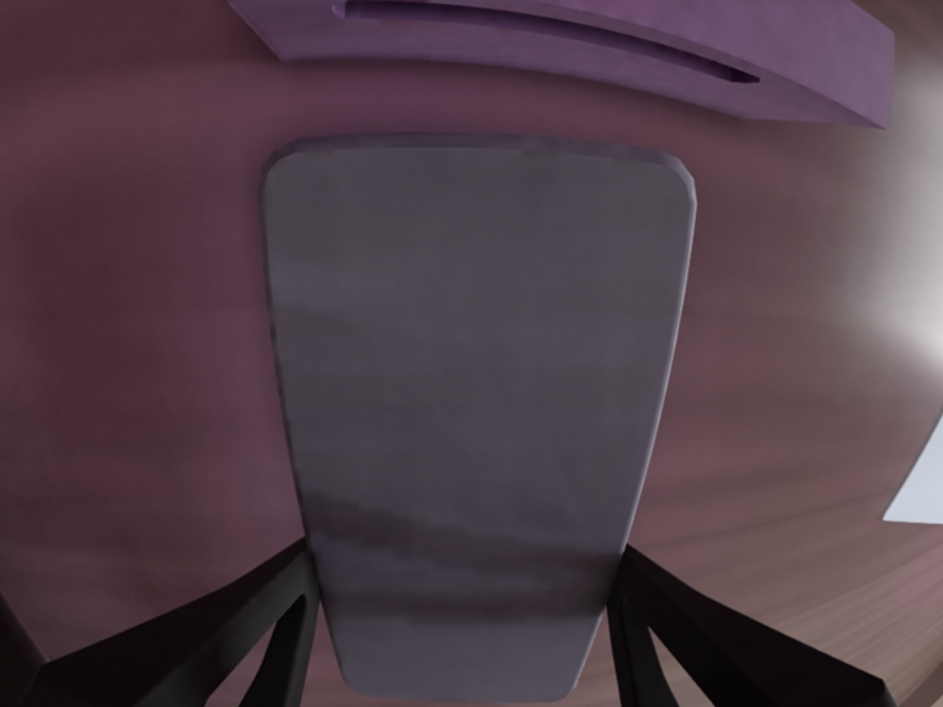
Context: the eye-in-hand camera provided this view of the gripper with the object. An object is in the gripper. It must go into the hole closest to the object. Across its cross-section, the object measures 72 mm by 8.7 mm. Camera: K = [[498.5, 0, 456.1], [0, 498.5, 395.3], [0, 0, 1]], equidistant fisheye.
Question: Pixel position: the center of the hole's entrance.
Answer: (575, 31)

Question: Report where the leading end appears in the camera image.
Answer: (479, 133)

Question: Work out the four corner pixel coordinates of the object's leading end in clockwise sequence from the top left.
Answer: (271, 139), (685, 153), (670, 152), (285, 140)

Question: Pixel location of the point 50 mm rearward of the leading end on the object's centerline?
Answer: (470, 417)

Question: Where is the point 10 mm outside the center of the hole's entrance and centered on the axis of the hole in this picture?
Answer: (571, 89)

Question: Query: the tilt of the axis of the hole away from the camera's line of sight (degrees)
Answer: 74°

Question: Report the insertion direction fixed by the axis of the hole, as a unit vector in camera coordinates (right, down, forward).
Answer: [0.05, -0.89, -0.45]

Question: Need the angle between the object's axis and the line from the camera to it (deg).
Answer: 87°

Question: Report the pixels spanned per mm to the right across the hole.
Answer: 6.4

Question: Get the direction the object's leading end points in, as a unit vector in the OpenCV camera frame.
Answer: [0.02, -0.89, -0.45]

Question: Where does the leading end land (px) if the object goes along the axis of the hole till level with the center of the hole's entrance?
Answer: (485, 21)

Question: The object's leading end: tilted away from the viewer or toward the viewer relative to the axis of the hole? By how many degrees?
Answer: 0°

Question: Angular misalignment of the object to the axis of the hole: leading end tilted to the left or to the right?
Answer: Left

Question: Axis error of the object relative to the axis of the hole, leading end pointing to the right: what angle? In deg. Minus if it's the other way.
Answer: -2

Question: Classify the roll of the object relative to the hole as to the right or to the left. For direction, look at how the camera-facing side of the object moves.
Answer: Left

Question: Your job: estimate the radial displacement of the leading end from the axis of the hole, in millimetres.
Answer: 13.9 mm
